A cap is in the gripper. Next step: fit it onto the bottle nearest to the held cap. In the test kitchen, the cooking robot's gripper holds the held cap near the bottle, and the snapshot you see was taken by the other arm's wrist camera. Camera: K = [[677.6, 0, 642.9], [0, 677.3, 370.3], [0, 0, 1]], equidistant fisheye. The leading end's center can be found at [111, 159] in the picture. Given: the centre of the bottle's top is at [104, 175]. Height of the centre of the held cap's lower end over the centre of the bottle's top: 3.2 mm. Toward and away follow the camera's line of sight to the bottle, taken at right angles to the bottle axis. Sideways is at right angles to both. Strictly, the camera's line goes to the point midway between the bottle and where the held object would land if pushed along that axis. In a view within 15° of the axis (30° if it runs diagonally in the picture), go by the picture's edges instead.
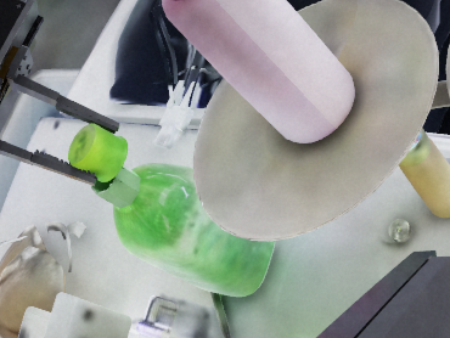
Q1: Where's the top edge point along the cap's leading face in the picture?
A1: [124, 138]
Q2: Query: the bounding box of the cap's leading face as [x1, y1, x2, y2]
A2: [95, 137, 128, 182]
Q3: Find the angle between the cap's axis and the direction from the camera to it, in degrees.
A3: 54
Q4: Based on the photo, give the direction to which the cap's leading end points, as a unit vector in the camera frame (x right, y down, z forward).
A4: [0.04, 0.16, 0.99]
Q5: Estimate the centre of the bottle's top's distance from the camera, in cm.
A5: 57.1 cm
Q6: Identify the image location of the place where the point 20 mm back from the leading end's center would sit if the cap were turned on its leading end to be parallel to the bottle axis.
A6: [95, 148]
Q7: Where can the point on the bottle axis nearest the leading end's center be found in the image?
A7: [101, 174]
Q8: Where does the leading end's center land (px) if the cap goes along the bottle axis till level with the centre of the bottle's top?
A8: [114, 161]
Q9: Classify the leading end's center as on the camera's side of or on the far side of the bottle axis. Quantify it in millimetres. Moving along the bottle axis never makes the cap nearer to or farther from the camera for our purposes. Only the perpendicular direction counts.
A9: 2.1 mm to the camera's side
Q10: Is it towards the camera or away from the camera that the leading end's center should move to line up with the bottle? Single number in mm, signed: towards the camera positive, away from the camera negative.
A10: -2.1
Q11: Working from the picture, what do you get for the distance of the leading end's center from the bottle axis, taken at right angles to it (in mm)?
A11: 13.4
